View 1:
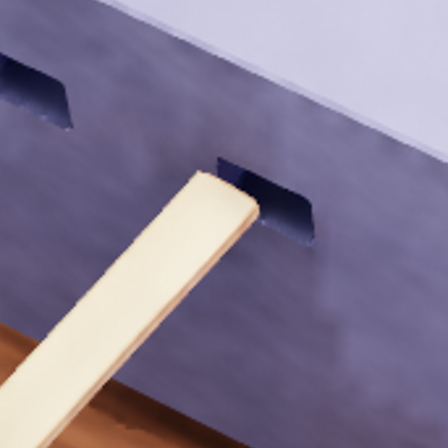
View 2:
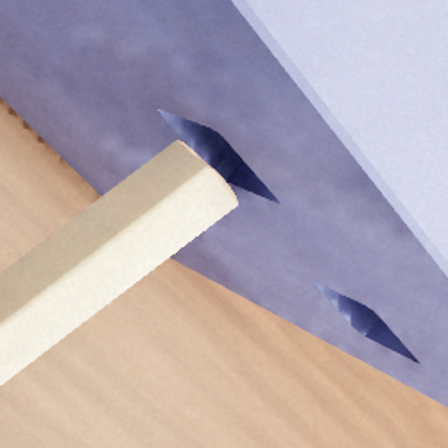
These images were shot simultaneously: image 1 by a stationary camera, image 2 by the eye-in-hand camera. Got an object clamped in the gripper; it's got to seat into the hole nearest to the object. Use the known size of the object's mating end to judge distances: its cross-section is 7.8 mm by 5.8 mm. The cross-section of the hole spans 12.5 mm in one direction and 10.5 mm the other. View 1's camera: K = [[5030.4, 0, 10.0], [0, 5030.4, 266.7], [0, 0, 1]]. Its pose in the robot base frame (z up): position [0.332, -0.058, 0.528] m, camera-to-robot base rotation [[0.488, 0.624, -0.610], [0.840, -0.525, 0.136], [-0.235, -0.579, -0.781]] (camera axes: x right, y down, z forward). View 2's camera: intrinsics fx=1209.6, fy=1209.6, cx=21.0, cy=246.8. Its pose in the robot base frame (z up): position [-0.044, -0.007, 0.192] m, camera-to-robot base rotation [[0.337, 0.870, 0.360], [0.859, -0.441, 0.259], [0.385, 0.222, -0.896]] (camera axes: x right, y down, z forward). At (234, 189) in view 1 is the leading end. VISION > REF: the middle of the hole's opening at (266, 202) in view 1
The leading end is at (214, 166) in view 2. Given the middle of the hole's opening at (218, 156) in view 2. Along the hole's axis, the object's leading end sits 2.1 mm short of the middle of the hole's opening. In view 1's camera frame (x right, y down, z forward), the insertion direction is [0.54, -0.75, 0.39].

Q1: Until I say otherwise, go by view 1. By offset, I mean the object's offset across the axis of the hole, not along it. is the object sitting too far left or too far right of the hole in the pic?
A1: too far left
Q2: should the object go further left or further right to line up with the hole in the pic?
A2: further right
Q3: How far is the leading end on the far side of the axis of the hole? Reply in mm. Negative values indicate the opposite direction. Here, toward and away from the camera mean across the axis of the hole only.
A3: -2.6
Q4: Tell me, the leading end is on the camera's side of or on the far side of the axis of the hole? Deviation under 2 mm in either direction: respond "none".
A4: Camera's side
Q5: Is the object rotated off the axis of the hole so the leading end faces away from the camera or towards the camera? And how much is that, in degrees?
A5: Towards, 11°
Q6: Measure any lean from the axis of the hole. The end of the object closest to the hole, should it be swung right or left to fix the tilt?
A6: It should be swung left.
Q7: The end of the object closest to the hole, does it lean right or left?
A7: It leans right.
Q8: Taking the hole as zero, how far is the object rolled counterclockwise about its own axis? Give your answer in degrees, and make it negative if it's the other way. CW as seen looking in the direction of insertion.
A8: -15
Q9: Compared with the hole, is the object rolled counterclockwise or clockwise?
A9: Clockwise
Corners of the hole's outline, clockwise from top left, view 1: (214, 154), (310, 200), (317, 250), (222, 205)
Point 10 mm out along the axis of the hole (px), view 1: (219, 269)
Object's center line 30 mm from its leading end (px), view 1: (56, 386)
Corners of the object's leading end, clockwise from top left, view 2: (187, 128), (222, 158), (241, 204), (207, 174)
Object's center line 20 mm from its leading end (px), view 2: (54, 293)
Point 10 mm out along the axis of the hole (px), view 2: (157, 232)
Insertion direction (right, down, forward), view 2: [0.62, -0.78, 0.08]
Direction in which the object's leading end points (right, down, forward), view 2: [0.79, -0.62, 0.06]
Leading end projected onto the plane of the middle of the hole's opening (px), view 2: (228, 150)
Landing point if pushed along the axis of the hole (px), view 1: (243, 175)
